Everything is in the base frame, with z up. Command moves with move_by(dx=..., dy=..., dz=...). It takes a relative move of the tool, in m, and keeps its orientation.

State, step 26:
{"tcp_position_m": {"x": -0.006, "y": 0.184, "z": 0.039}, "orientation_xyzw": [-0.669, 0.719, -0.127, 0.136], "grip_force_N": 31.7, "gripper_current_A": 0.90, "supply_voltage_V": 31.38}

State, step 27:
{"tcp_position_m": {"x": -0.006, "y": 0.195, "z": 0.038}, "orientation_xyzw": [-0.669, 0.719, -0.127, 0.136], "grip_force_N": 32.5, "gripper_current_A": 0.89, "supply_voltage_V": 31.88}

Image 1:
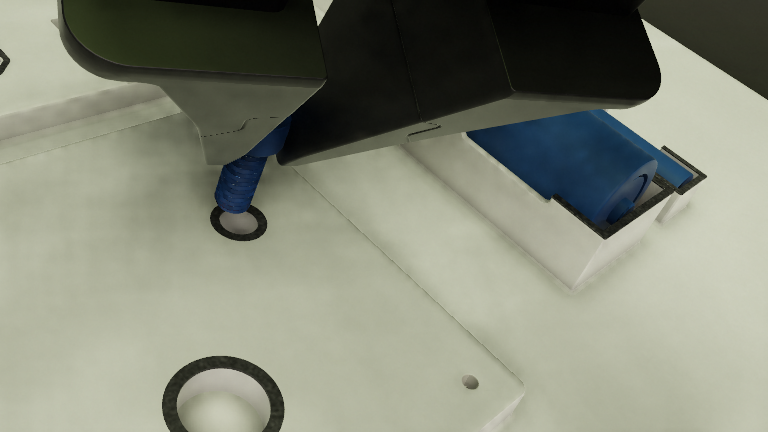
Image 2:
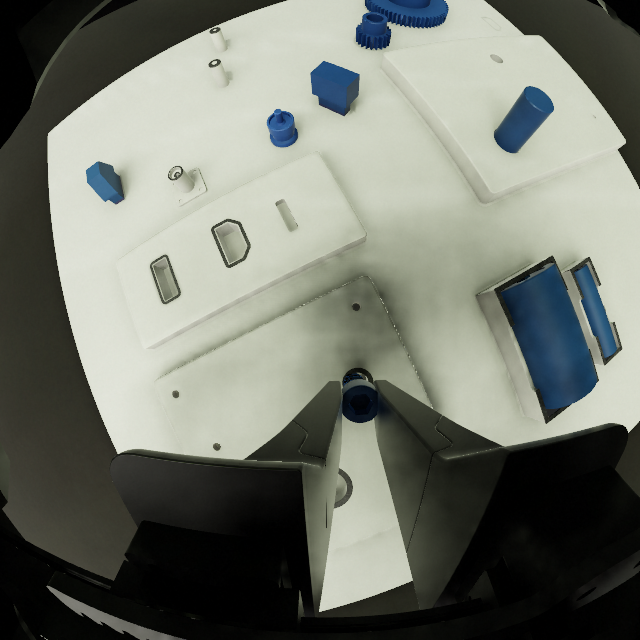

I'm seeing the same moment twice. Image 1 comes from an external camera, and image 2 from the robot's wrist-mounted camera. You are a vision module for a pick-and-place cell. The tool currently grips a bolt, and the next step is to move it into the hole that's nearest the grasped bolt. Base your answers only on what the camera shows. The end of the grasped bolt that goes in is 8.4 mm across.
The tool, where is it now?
{"x": -0.006, "y": 0.195, "z": 0.038}
